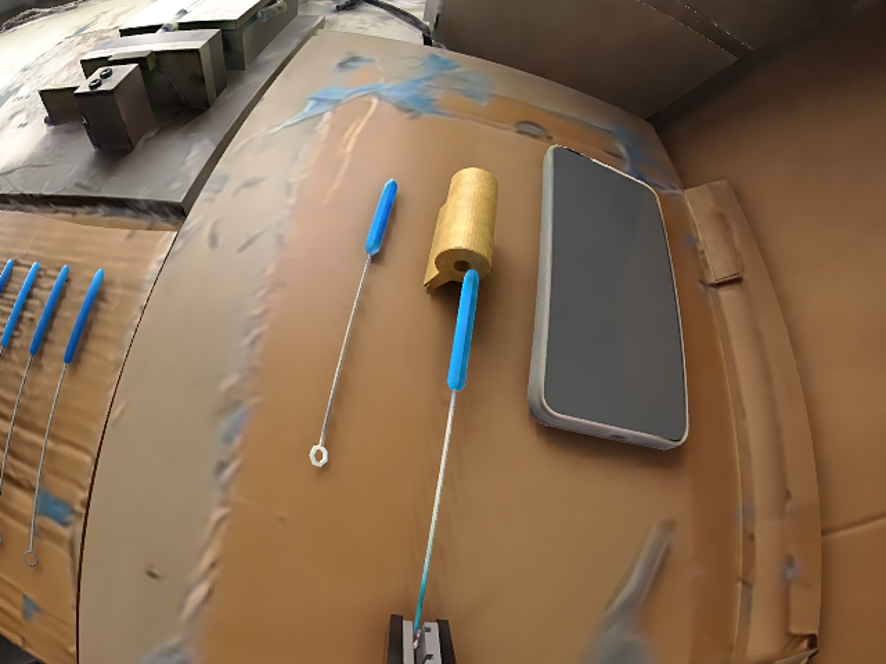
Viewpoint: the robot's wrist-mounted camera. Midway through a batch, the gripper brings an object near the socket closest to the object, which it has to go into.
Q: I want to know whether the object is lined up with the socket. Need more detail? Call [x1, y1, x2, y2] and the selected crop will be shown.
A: [420, 210, 560, 350]
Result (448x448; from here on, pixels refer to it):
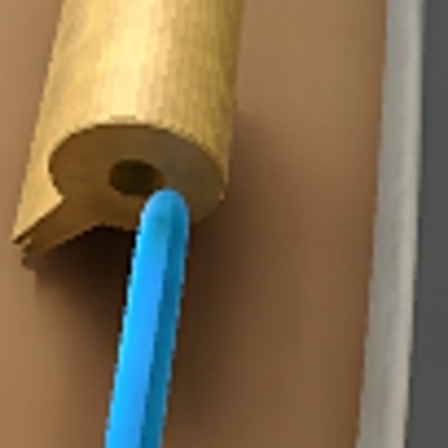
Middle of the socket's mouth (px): (135, 179)
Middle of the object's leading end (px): (168, 195)
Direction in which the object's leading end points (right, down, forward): [0.16, -0.91, 0.38]
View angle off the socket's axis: 53.2°
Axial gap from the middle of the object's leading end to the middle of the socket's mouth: 1.4 mm
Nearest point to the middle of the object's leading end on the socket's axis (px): (134, 188)
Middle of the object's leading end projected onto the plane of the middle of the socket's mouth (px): (170, 186)
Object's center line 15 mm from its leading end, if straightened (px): (153, 305)
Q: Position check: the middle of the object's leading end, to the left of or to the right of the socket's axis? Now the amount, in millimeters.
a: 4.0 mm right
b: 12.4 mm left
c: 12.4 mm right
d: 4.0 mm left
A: a
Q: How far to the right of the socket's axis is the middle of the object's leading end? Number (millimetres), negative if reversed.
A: +4.0
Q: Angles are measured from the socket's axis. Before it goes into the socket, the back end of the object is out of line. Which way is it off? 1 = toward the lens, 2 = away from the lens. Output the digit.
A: 2
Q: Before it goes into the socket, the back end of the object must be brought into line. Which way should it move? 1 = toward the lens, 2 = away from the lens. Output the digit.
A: 1
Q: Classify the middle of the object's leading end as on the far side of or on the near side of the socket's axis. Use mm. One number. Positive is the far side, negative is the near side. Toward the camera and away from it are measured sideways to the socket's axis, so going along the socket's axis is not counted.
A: +0.3
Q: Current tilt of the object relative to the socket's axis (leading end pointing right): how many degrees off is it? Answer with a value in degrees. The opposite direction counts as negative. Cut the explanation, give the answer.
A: +0.1
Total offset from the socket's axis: 4.1 mm
